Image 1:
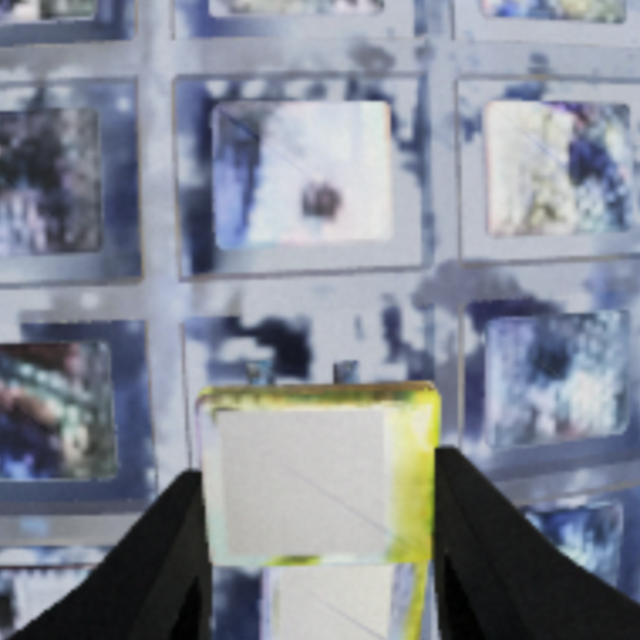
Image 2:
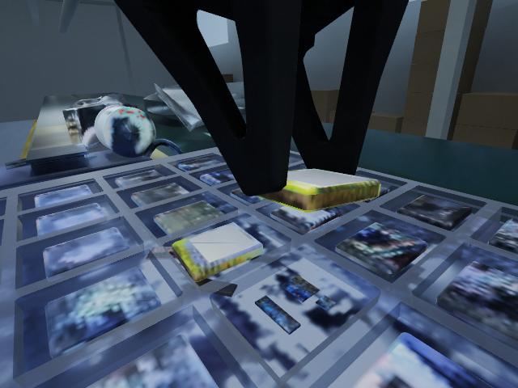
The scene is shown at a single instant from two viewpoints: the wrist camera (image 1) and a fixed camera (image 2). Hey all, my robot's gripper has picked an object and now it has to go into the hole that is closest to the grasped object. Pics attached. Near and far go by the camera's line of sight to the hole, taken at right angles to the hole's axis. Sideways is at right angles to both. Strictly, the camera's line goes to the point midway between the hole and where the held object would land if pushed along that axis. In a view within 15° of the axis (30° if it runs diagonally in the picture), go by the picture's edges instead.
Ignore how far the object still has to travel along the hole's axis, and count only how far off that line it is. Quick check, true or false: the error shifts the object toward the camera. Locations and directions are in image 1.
True
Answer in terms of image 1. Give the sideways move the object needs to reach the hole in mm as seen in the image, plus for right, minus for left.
+3.9 mm
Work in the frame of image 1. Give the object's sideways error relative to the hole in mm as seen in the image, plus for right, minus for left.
-3.9 mm
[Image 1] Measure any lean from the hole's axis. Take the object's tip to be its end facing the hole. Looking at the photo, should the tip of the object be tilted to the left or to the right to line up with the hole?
To the left.
